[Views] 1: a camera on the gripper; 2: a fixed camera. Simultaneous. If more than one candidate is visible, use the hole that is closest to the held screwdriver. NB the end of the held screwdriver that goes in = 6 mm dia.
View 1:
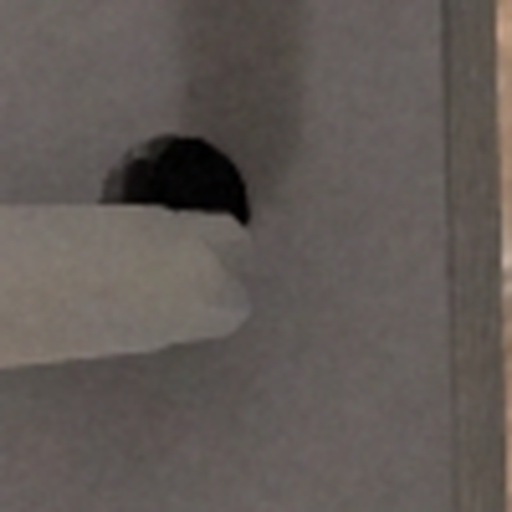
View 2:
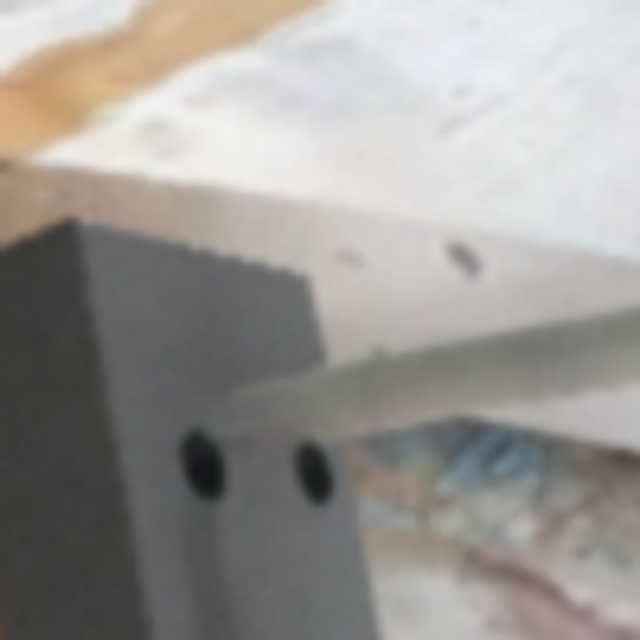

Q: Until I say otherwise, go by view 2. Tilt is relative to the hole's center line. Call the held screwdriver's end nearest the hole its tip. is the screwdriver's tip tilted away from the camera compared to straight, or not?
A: no
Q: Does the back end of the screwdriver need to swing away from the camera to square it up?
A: No
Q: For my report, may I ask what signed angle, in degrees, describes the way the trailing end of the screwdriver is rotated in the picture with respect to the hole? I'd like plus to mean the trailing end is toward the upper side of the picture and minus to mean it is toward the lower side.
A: -5°
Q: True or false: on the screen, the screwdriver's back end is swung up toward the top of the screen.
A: False
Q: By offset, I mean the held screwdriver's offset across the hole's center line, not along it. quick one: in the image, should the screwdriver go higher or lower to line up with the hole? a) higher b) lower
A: b
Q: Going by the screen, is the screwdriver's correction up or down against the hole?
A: The correction is down on the screen.
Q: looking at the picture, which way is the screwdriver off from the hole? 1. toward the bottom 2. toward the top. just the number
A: 2
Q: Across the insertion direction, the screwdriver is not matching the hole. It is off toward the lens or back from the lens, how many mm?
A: Toward the lens, 1.8 mm.
